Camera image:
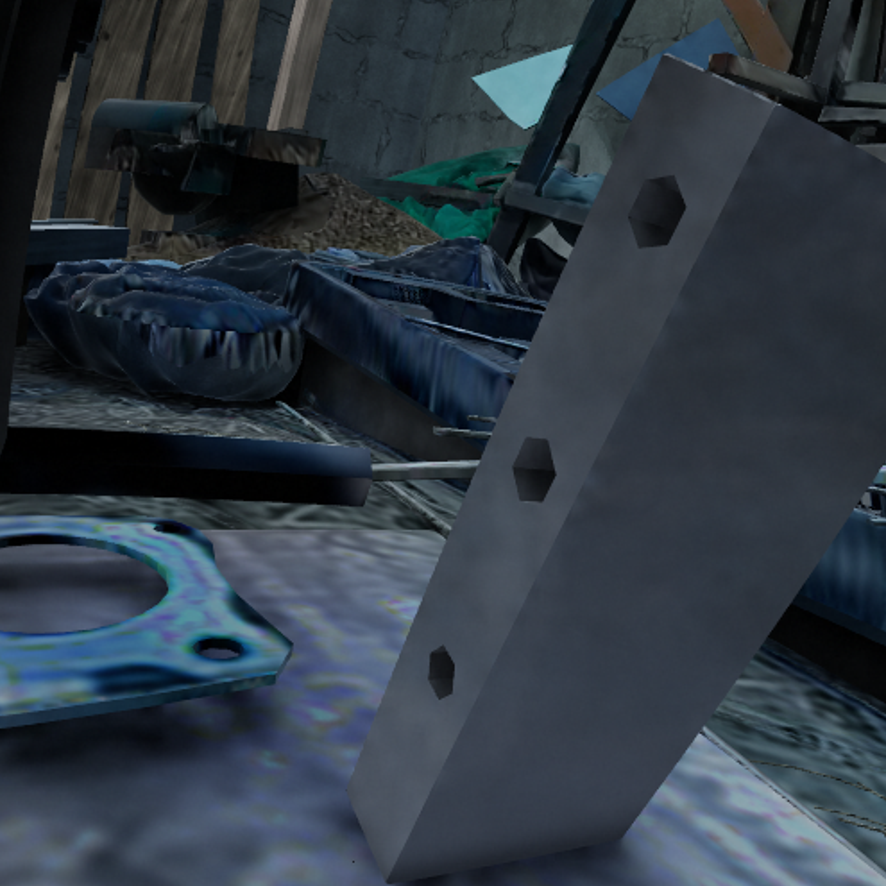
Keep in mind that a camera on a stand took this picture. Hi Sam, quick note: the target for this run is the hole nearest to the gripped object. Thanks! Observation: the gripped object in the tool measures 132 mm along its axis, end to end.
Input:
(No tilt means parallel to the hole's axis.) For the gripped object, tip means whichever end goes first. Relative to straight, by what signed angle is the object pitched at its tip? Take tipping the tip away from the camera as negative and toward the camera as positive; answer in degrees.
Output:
+3°

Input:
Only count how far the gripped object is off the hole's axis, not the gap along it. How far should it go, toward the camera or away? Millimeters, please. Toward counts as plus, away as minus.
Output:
+1 mm

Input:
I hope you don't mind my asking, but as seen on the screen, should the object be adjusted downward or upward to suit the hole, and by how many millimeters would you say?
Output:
Upward, 2 mm
